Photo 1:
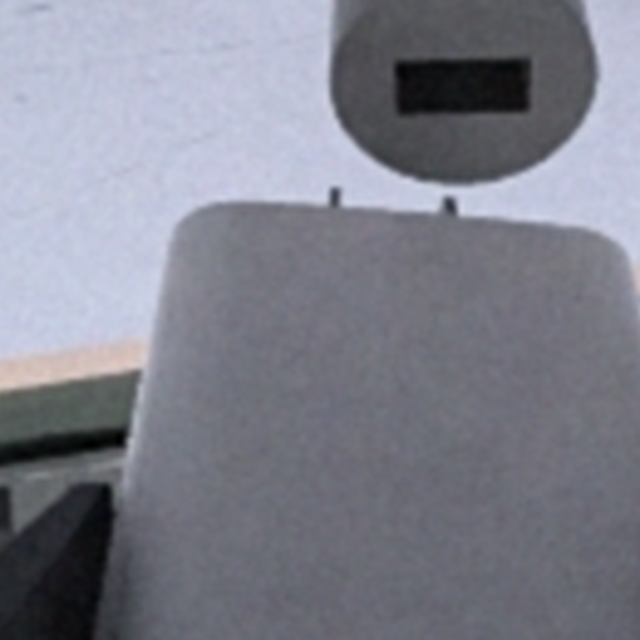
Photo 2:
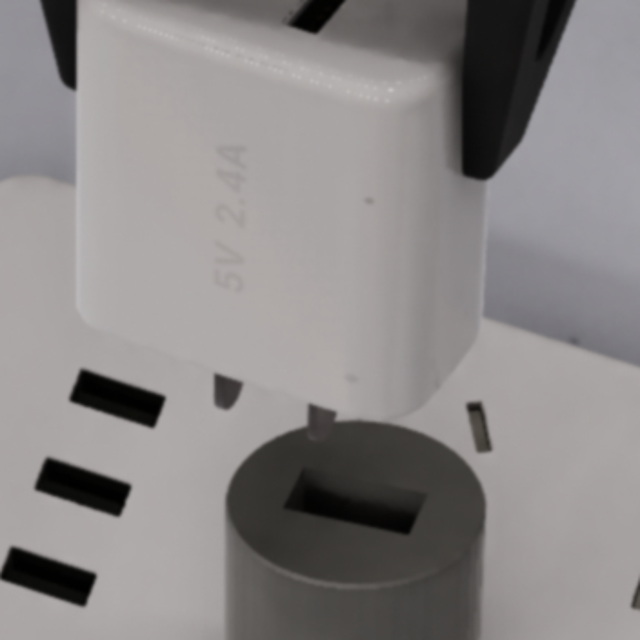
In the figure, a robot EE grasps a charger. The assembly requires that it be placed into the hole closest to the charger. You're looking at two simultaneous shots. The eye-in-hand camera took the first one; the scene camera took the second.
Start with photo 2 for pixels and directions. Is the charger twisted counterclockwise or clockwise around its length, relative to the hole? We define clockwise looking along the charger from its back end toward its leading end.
clockwise
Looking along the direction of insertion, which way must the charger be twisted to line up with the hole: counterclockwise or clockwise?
counterclockwise
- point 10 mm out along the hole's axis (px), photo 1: (467,138)
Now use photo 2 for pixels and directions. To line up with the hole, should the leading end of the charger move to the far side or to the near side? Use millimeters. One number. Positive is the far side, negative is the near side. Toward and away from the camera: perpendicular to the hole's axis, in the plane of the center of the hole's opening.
+2
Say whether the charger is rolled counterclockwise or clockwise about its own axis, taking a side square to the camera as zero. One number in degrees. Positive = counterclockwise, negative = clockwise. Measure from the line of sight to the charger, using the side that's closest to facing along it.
-26
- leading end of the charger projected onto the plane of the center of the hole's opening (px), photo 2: (274,510)
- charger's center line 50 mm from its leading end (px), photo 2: (283,98)
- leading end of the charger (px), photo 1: (390,200)
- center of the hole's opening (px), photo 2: (355,501)
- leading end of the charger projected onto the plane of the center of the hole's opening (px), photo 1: (389,121)
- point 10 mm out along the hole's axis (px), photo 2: (356,439)
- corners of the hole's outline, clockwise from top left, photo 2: (303,467), (428,494), (408,535), (282,508)
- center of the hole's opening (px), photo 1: (462,86)
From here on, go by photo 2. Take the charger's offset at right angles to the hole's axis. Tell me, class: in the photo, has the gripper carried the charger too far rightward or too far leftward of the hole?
It has carried it too far leftward.
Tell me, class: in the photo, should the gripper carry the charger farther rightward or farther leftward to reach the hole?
It should carry it farther rightward.
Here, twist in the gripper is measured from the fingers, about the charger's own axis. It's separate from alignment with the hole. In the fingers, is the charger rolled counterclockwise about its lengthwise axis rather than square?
no
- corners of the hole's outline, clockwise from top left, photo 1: (393,60), (532,56), (529,112), (395,116)
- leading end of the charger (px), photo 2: (275,420)
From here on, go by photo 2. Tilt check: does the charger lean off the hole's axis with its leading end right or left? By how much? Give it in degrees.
left, 1°
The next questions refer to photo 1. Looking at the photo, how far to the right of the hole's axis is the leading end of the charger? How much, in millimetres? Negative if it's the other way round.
-9
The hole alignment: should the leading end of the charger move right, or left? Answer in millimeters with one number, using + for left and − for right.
-9
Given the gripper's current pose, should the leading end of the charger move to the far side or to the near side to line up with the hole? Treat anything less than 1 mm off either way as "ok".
near side
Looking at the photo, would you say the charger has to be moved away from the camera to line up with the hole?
No
